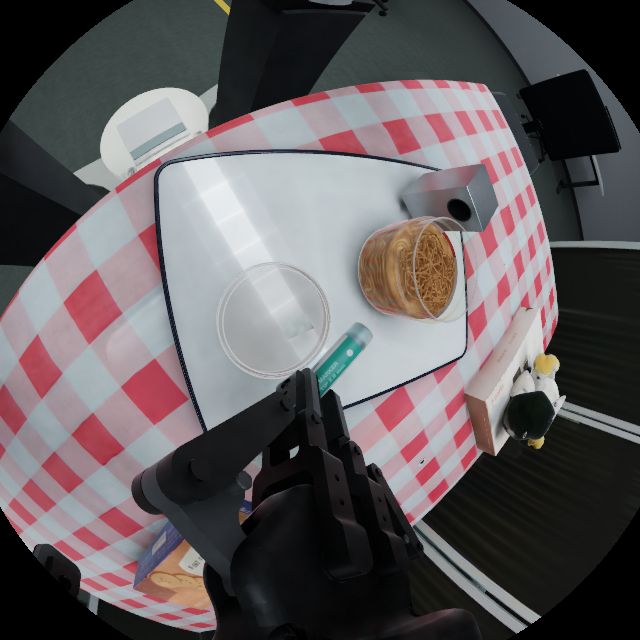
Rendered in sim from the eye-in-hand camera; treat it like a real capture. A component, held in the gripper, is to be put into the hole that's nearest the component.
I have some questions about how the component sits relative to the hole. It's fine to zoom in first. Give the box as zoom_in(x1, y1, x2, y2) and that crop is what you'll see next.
zoom_in(270, 160, 520, 410)
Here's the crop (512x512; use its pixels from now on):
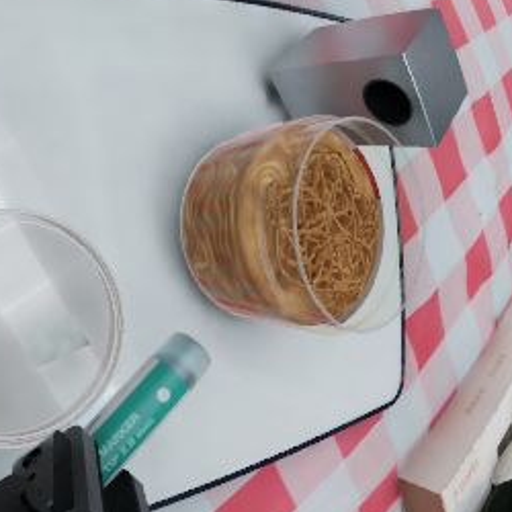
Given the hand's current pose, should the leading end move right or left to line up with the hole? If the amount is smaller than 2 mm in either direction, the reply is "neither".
neither
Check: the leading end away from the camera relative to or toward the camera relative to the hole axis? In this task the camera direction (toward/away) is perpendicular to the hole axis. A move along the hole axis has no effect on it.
away
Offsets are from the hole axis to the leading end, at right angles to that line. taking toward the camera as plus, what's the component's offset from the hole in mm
-7 mm
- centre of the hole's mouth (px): (387, 103)
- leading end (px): (194, 346)
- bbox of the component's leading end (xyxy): [174, 329, 213, 364]
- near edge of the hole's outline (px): (398, 88)
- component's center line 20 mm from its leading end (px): (151, 395)
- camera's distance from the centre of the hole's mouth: 22.3 cm
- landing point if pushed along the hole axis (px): (379, 113)
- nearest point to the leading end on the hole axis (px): (198, 342)
